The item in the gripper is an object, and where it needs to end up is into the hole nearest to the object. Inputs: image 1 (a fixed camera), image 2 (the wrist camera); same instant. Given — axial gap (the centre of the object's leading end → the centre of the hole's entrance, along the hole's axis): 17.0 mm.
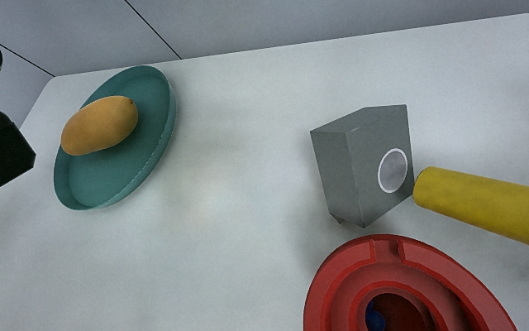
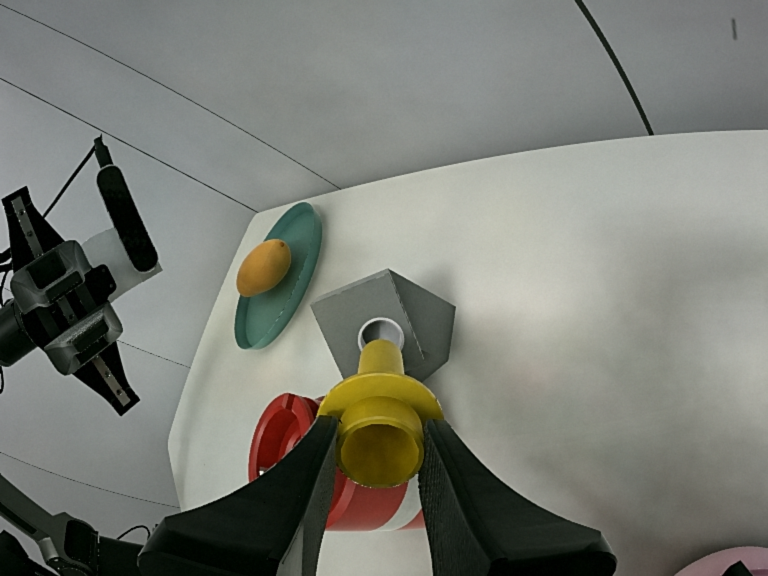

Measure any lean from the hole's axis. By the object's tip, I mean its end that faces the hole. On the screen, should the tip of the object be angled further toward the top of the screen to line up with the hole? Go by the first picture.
No
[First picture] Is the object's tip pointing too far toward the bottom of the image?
No
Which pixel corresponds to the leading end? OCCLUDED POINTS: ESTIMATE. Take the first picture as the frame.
[425, 186]
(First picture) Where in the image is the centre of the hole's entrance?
[393, 170]
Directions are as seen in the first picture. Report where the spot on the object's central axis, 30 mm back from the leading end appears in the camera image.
[508, 209]
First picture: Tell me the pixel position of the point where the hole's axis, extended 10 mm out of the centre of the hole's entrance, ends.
[411, 174]
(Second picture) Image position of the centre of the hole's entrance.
[381, 340]
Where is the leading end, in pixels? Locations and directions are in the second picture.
[381, 358]
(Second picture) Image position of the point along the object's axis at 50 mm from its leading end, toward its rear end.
[380, 409]
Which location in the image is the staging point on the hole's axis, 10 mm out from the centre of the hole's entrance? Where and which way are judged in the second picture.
[380, 345]
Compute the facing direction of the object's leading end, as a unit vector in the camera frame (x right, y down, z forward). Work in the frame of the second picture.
[0.00, -0.19, 0.98]
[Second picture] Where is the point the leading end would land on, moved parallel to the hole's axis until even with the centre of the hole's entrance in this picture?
[381, 348]
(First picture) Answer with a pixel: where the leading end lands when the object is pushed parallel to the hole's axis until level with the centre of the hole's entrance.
[392, 178]
